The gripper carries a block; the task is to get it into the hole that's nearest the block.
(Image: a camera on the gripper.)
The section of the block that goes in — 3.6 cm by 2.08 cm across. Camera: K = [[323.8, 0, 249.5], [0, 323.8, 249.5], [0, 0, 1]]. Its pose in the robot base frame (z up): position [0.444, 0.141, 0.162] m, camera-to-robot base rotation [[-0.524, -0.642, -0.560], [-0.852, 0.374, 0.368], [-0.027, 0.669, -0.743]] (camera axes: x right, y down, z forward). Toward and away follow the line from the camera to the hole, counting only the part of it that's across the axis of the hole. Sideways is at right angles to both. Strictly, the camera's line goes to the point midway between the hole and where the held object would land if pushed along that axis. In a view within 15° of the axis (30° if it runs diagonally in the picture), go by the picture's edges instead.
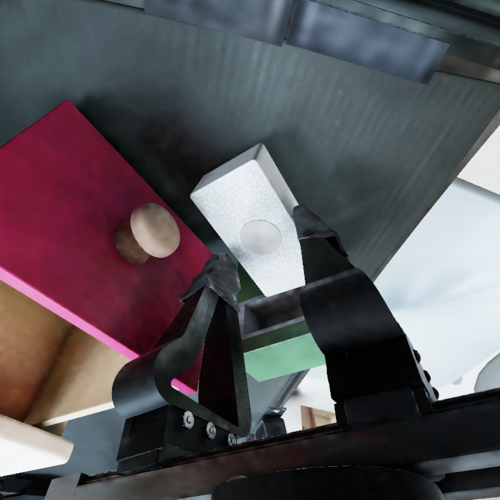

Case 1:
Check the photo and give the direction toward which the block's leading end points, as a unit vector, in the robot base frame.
[-0.99, -0.02, 0.15]
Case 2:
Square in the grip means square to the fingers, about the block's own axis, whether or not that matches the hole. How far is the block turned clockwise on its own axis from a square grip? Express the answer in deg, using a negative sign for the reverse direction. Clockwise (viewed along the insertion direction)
+6
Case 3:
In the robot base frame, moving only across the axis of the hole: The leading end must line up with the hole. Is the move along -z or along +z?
+z
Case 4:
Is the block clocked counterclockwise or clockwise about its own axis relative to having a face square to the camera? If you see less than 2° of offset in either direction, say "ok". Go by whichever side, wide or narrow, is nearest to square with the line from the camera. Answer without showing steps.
Clockwise
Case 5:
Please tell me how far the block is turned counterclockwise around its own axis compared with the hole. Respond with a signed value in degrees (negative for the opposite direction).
-5
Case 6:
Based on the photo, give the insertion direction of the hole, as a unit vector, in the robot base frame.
[-1.00, 0.00, 0.00]
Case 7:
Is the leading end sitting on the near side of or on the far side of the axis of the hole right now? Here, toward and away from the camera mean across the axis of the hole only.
Far side
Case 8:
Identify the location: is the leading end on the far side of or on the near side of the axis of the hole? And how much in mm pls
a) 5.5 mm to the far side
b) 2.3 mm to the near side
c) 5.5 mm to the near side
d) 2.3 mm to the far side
d
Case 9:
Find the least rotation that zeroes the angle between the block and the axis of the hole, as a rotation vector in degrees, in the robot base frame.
[0, -9, -1]
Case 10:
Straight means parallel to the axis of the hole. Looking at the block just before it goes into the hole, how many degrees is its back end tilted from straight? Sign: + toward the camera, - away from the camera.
-8°
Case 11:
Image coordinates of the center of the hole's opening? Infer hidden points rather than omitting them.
[272, 309]
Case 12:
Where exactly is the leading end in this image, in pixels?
[296, 275]
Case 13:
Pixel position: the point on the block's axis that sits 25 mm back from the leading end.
[274, 242]
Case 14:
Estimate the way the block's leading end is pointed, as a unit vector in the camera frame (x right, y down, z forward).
[0.53, 0.73, 0.43]
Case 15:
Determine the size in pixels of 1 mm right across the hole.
1.8
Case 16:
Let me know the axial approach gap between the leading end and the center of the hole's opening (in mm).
5.8 mm
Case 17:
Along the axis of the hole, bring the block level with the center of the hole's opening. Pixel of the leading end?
[301, 281]
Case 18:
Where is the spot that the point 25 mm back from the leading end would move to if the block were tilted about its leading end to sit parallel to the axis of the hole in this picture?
[275, 246]
